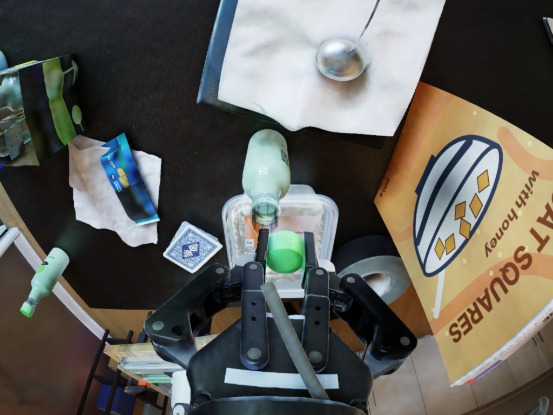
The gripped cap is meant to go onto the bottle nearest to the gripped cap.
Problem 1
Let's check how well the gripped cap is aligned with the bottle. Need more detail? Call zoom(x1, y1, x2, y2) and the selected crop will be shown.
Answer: zoom(240, 180, 350, 290)
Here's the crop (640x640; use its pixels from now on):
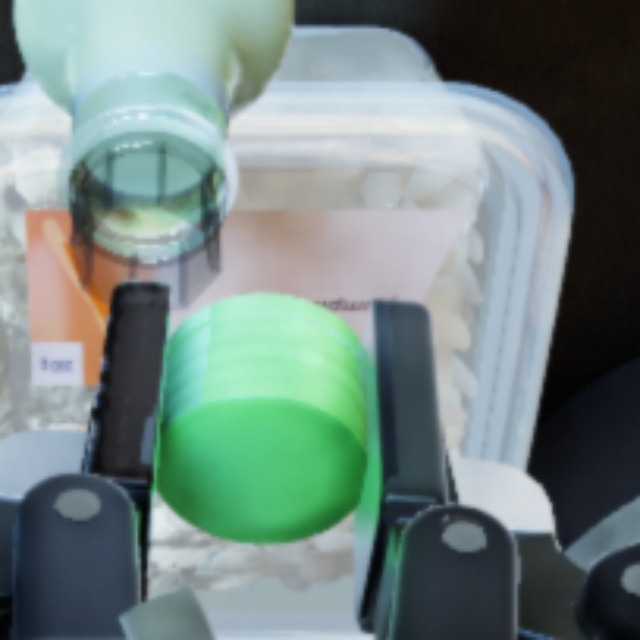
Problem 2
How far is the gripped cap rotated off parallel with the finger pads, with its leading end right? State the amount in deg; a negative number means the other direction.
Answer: 1
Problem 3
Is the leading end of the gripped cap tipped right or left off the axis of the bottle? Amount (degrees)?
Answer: 4° right
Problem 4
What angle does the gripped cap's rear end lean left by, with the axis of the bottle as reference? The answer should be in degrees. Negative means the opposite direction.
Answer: 4
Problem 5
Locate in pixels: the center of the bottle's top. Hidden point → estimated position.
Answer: [146, 259]
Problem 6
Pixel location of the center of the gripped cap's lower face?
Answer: [266, 371]
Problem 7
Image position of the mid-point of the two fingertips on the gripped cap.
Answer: [264, 356]
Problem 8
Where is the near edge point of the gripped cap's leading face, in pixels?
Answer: [267, 291]
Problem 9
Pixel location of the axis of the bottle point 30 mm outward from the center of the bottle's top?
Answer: [141, 416]
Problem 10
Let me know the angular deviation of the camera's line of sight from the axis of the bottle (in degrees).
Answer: 39
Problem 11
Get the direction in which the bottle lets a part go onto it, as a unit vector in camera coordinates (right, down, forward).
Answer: [-0.01, -0.57, 0.82]
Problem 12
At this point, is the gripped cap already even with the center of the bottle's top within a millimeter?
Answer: No
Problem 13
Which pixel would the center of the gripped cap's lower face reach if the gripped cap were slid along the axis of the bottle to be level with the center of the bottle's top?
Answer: [259, 260]
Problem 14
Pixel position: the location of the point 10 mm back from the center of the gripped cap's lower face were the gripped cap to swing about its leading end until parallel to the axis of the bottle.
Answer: [269, 428]
